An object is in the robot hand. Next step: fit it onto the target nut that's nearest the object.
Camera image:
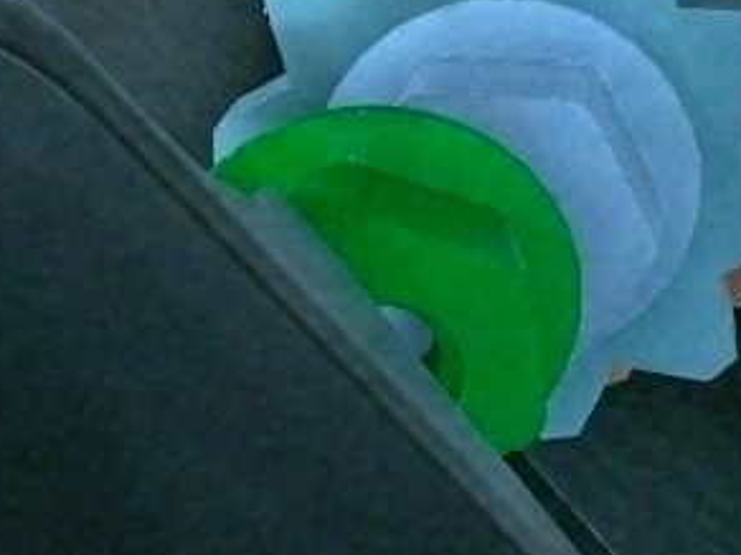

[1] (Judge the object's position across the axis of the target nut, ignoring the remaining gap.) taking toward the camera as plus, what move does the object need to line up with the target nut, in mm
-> +6.0 mm

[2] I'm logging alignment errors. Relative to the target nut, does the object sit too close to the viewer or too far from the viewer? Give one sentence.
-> It sits too far from the viewer.

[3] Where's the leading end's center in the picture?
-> [364, 304]

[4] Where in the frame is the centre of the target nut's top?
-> [485, 239]

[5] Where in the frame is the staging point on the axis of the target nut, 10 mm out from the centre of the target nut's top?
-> [471, 291]

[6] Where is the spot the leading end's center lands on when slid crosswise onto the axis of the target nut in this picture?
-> [477, 270]

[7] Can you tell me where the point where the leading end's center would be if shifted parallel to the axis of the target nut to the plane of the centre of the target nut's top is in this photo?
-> [377, 273]
